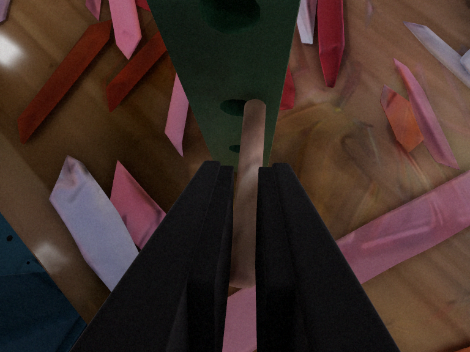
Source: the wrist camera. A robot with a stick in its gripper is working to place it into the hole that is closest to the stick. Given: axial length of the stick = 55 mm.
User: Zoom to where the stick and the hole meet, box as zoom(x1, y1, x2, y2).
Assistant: zoom(150, 40, 340, 230)
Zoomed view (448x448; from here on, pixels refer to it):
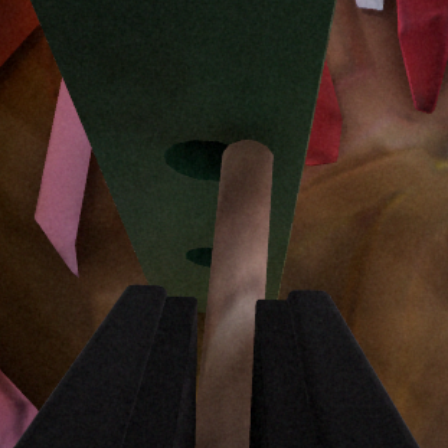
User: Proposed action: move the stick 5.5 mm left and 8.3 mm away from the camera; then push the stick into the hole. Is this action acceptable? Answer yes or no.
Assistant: No. Tilt the stick's back end 15° away from the camera, pivoting on its leading end. Then make that move, and guide it straight in.
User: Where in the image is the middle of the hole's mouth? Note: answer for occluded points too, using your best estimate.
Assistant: (207, 161)
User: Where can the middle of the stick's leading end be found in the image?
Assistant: (248, 154)
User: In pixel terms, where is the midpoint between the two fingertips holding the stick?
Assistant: (223, 398)
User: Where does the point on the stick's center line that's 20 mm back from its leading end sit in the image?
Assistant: (237, 279)
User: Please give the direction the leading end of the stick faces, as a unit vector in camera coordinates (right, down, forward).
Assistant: [0.09, -0.87, 0.49]
